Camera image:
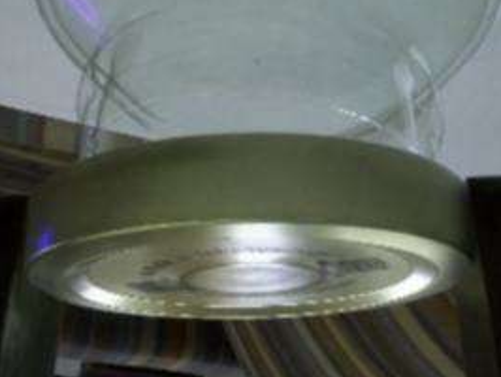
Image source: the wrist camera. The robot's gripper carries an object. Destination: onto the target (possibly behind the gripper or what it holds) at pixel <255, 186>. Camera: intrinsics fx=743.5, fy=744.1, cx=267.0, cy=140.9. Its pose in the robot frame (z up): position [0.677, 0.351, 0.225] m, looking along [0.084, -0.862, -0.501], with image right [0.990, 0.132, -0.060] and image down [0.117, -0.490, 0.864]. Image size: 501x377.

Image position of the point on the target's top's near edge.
[263, 86]
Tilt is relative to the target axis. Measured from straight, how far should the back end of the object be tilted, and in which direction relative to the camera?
7°, toward the camera
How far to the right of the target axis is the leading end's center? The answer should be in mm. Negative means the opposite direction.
-0.4
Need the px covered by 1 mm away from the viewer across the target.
2.8
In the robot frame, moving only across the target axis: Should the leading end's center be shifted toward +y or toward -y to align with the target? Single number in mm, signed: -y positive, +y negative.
2.6
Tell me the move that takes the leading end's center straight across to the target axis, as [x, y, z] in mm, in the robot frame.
[0.7, -2.6, 0.0]
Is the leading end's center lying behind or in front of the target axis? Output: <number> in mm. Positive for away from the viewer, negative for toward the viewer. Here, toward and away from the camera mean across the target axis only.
-2.6
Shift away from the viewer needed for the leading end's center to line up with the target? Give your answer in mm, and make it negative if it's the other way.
2.6
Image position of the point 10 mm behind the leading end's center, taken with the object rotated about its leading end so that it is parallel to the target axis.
[245, 276]
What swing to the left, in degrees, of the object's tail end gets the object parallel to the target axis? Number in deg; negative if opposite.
5
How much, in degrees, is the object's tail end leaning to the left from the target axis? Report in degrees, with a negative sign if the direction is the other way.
-5
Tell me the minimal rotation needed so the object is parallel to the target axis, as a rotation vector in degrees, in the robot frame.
[-7, -6, 0]
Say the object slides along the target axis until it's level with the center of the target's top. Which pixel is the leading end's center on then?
[253, 179]
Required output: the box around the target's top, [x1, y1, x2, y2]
[77, 87, 433, 251]
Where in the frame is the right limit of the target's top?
[431, 199]
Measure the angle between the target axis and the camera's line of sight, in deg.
63
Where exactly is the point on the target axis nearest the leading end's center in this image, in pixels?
[252, 221]
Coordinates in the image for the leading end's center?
[250, 214]
